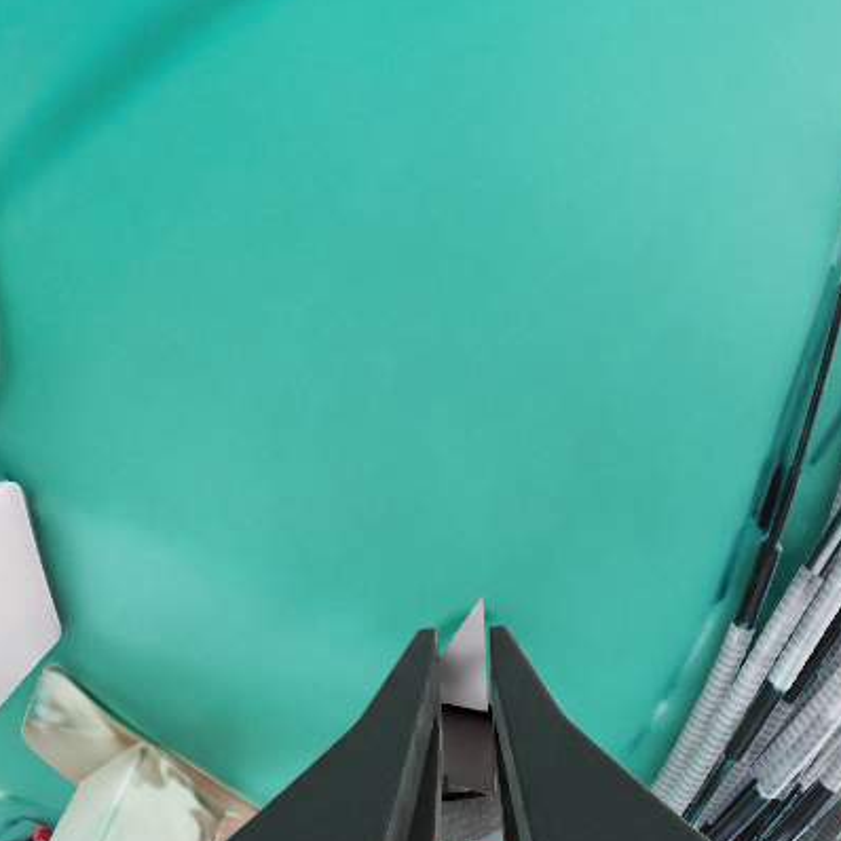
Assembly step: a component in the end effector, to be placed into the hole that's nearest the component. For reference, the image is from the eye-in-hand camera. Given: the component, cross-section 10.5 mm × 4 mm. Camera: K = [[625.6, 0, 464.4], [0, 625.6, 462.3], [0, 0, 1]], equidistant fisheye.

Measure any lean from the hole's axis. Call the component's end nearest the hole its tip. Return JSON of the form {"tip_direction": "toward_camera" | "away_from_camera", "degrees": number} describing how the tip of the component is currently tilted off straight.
{"tip_direction": "toward_camera", "degrees": 5}
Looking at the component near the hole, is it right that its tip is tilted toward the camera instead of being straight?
Yes
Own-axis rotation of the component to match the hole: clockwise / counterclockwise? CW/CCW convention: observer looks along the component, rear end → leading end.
counterclockwise
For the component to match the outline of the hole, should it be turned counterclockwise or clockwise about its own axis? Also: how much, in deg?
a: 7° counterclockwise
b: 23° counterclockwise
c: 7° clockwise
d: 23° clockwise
b
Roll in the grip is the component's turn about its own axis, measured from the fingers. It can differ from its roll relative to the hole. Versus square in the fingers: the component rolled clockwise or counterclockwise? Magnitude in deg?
clockwise, 17°
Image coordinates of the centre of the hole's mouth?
(457, 786)
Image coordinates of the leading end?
(474, 784)
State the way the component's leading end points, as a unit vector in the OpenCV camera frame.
[0.05, 0.81, 0.58]
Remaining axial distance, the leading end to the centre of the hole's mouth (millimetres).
0.9 mm
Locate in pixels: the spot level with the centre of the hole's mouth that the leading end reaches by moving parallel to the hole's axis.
(474, 785)
